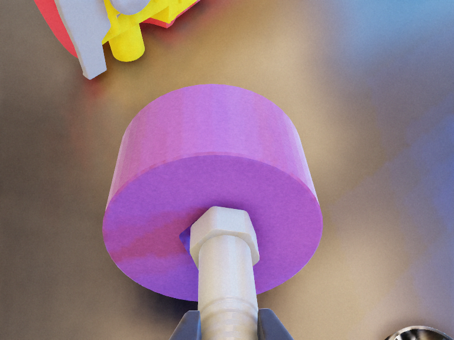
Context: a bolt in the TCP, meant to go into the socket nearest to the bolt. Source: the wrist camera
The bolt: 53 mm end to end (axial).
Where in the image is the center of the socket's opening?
(213, 239)

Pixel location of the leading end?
(223, 231)

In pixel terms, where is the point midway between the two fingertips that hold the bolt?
(229, 330)

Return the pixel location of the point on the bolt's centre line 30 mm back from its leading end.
(227, 305)

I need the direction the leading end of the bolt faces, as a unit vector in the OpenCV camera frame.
[-0.04, -0.51, 0.86]

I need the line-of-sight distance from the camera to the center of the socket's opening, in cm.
14.8 cm

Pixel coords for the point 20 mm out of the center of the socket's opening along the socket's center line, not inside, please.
(215, 291)

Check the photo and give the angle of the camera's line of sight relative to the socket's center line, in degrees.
48°

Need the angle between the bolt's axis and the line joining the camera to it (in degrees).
39°

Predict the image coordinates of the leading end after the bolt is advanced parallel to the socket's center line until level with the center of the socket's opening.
(223, 224)

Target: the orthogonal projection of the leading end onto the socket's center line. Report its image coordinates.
(214, 246)

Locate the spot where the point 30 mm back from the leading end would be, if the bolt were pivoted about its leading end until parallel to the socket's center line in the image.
(228, 317)

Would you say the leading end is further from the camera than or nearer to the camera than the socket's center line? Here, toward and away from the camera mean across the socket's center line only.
nearer

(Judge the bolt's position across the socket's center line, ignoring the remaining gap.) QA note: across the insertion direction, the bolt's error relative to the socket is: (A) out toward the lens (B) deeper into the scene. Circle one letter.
A

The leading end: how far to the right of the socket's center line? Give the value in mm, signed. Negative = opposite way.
+3.2

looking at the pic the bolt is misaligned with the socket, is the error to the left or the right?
to the right

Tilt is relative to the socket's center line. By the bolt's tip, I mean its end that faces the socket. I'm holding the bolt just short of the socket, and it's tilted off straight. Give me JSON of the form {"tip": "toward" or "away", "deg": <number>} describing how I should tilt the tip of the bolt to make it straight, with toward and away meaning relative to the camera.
{"tip": "toward", "deg": 9}

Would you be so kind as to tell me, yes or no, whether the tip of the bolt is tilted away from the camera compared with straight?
Yes
